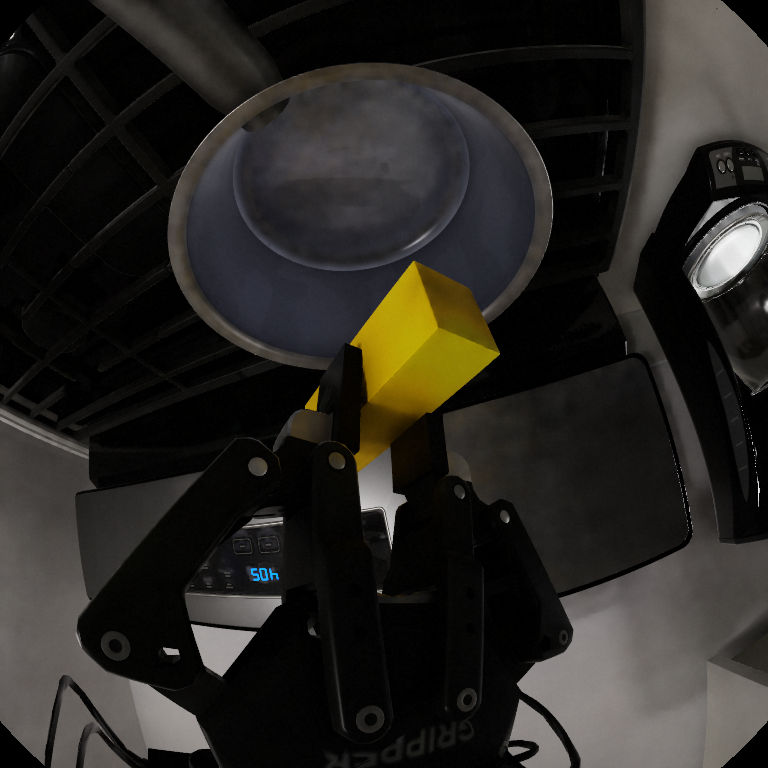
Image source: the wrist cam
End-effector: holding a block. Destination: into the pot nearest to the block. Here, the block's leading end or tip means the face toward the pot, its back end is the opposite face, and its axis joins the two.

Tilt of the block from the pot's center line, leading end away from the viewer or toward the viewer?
away
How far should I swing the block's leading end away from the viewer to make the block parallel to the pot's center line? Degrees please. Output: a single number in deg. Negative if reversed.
-7.3
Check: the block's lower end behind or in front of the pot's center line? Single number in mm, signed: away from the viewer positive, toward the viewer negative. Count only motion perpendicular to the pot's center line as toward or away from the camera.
+14.3
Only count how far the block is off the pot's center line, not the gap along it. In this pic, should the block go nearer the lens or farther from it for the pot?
Nearer
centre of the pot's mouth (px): (367, 264)
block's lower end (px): (375, 354)
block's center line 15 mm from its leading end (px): (380, 387)
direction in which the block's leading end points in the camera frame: [-0.14, -0.80, 0.58]
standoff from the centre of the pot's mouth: 33.5 mm
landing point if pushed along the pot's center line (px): (364, 290)
